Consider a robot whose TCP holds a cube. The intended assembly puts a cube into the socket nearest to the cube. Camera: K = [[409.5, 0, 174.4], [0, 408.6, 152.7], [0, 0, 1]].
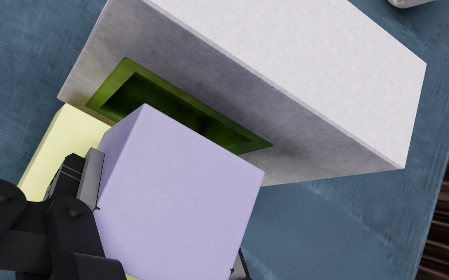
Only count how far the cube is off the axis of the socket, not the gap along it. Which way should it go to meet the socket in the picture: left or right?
Left

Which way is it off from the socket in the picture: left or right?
Right

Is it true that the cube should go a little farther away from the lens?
Yes
